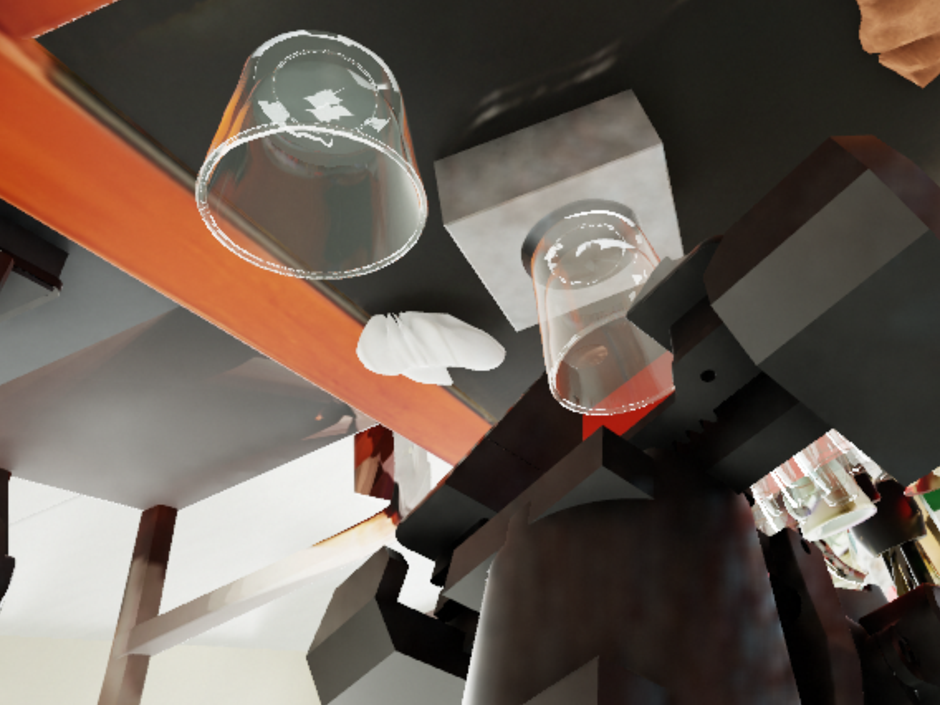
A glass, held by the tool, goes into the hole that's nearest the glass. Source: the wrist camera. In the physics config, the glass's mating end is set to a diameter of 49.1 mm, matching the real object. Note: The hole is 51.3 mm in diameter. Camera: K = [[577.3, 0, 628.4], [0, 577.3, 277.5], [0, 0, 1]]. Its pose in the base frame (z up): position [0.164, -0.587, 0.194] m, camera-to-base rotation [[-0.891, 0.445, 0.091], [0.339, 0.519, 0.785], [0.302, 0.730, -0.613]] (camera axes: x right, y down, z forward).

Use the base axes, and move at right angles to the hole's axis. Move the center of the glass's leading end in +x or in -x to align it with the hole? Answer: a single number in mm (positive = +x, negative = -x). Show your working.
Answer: Move right ≈ -0.5 mm, along [-0.98, 0.18, 0.00]
Move away from the camera ≈ 0.4 mm, along [0.18, 0.98, 0.00]
x: -0.5 × -0.98 + 0.4 × 0.18 = 0.6 mm
So: 0.6
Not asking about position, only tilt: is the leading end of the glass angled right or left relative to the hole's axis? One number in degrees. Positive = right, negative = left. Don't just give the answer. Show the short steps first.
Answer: Leading end at (586, 254)
50 mm back along its center line: (624, 347)
If it were straight, that would be at (623, 355)
The difference has a component of 2.9 px right
At about 2.89 px/mm, that's 2.9 / 2.89 = 1.0 mm
Its back end leans asin(1.0 / 50) = 1° that way, so its leading end points left
So: -1
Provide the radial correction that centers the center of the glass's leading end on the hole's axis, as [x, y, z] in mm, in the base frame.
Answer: [0.6, 0.3, 0.0]
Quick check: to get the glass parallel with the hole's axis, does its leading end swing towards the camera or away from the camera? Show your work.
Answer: If it were straight, the glass would be seen about 48° from end-on
It's seen about 44° from end-on
Its back end leans 48 - 44 = 4° towards the camera, so its leading end points away from the camera
So: towards
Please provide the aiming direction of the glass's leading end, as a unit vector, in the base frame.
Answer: [0.03, 0.08, -1.00]
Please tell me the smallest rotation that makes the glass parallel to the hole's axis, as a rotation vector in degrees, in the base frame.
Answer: [-4, 2, 0]
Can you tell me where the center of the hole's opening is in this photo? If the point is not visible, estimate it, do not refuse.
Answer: (583, 247)
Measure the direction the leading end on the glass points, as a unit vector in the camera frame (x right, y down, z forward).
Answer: [-0.31, -0.67, 0.67]
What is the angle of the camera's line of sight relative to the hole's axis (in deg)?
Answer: 48
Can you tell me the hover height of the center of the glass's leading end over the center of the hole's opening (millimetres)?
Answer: 4.2
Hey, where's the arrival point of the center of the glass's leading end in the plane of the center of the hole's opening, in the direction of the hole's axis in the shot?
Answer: (584, 246)
